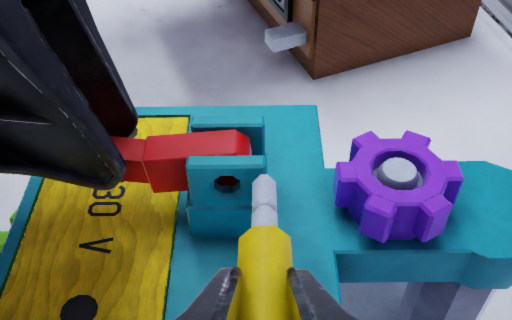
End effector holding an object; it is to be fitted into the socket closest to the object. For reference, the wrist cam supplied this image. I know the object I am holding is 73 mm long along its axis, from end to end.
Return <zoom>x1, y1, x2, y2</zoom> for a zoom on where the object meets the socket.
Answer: <zoom>170, 140, 340, 310</zoom>
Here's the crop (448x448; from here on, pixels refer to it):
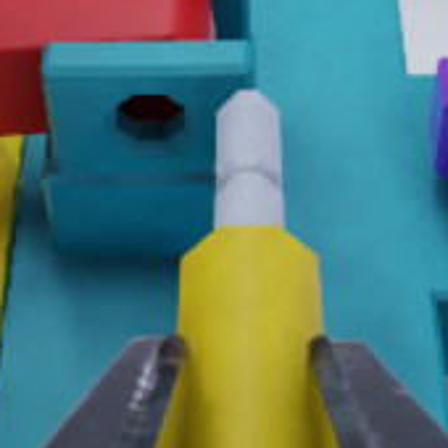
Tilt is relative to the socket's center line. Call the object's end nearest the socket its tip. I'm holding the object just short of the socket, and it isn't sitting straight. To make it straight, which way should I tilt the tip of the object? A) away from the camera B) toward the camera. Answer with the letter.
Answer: B
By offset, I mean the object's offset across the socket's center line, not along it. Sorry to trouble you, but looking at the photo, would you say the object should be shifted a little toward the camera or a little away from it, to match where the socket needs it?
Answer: away
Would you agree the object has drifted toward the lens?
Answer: Yes
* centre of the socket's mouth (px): (150, 125)
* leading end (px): (248, 104)
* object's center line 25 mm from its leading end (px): (249, 223)
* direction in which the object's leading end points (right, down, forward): [0.01, -0.52, 0.85]
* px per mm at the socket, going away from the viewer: 4.8
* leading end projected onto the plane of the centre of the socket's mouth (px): (248, 85)
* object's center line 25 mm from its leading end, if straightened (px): (247, 260)
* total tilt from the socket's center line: 14 deg
